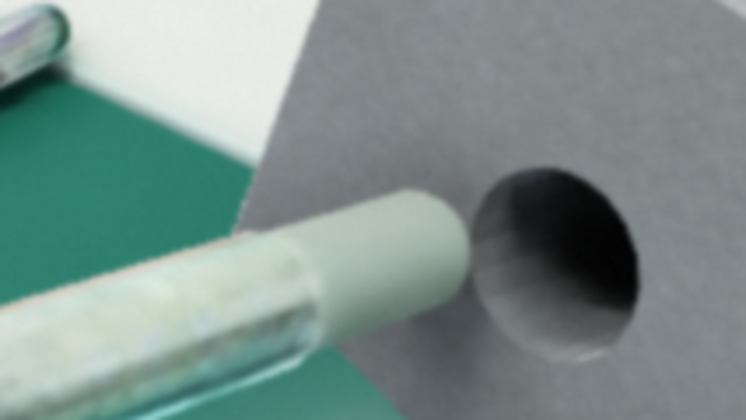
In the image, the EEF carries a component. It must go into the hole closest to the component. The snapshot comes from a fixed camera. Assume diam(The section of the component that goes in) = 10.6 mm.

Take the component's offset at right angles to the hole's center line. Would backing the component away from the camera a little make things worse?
Yes
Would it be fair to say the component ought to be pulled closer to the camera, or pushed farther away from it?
pulled
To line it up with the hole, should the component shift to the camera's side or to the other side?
the camera's side
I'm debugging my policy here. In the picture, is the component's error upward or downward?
Upward
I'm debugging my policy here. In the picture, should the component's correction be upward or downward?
Downward
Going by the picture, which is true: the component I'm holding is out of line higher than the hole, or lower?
higher
